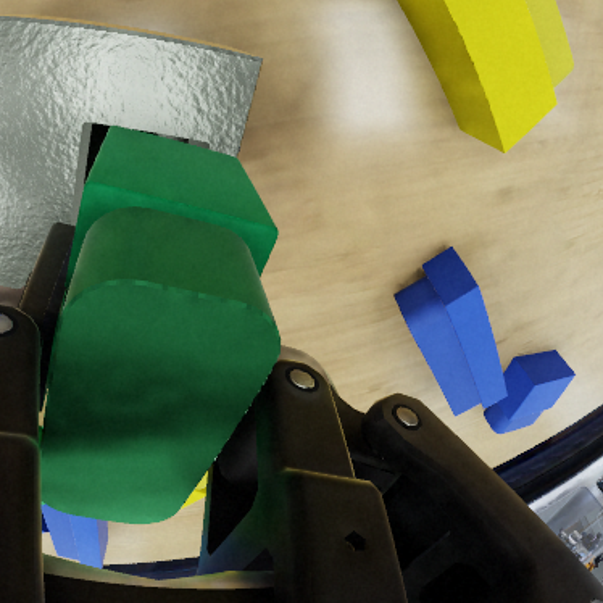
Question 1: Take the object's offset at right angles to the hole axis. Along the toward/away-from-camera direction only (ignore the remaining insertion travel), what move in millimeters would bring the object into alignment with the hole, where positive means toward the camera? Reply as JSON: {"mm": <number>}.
{"mm": -1.6}

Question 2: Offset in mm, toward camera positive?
1.6 mm

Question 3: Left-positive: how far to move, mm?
4.4 mm

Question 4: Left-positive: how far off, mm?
-4.4 mm

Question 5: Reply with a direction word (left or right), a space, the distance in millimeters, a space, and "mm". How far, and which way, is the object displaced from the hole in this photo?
right 4.4 mm

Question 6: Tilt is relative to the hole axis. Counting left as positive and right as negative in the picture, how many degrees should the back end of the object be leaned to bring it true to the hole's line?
-2°

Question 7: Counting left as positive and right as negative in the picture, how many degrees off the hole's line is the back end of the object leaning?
2°

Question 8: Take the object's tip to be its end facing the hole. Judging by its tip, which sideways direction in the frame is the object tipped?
Right

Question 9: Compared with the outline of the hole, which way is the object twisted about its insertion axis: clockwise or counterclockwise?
It's twisted clockwise.

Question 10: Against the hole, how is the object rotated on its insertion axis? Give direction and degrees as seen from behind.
Clockwise 4°
